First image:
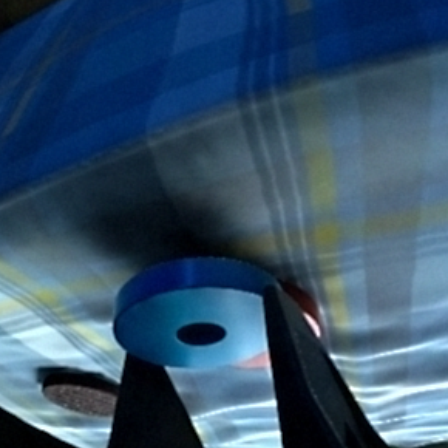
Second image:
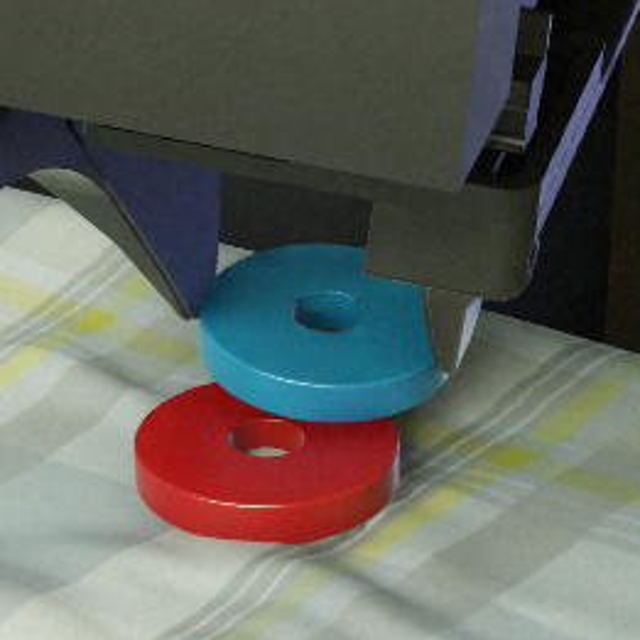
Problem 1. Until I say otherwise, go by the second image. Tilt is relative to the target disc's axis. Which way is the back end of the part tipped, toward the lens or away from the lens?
Toward the lens

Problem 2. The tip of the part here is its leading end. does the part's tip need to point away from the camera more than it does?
no

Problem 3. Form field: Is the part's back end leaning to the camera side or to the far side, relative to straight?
The back end leans 7.1° to the camera side.

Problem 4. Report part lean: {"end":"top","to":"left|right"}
{"end":"top","to":"right"}

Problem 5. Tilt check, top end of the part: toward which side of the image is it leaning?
Right

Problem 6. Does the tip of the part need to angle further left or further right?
Further right

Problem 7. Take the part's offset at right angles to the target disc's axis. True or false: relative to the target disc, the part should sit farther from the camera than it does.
False

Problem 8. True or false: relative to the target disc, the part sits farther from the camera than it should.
True

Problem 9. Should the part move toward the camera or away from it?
toward

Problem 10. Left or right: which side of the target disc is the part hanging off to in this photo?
right

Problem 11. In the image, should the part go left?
Yes
